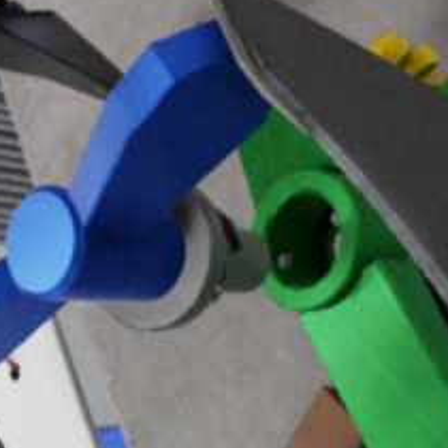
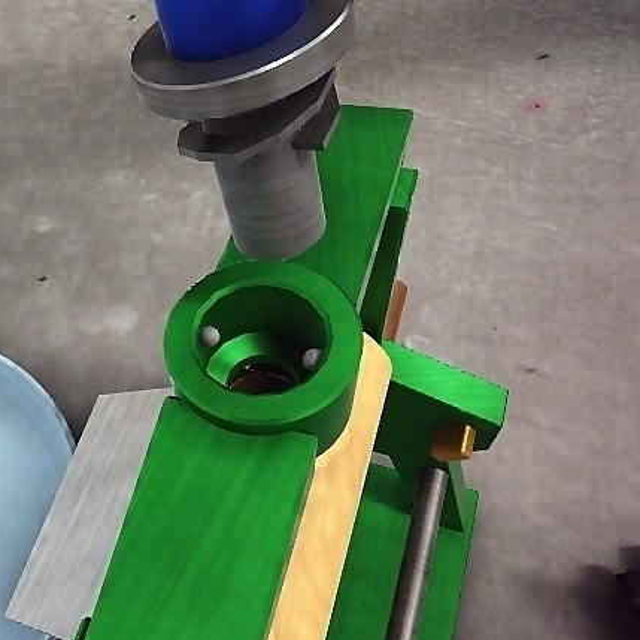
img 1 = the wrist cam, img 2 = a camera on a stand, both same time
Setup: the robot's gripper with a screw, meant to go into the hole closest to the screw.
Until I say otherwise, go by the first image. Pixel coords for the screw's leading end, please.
[246, 261]

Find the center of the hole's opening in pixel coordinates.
[300, 238]

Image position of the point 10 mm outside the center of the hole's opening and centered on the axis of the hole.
[267, 234]

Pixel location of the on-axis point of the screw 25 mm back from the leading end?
[166, 254]

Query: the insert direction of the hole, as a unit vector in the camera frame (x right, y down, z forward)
[0.78, 0.12, 0.61]

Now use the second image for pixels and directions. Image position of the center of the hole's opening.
[259, 335]

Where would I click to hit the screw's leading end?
[280, 238]

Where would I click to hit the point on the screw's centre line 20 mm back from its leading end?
[252, 109]

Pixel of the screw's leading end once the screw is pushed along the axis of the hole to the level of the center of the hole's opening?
[281, 308]

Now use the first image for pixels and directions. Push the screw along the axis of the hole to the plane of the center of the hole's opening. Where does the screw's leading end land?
[304, 266]

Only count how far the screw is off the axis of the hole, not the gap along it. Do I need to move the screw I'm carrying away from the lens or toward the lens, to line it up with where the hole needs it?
I need to move it away from the lens.

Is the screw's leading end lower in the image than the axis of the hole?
Yes

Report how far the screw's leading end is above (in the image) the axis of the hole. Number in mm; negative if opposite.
-6

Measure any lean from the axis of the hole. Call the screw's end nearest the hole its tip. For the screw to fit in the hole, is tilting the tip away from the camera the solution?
No

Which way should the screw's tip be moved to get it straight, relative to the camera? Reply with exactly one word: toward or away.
toward

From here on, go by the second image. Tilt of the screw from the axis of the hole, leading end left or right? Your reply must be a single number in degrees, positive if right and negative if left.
8

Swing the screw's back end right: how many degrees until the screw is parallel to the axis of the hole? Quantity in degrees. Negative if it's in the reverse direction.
8
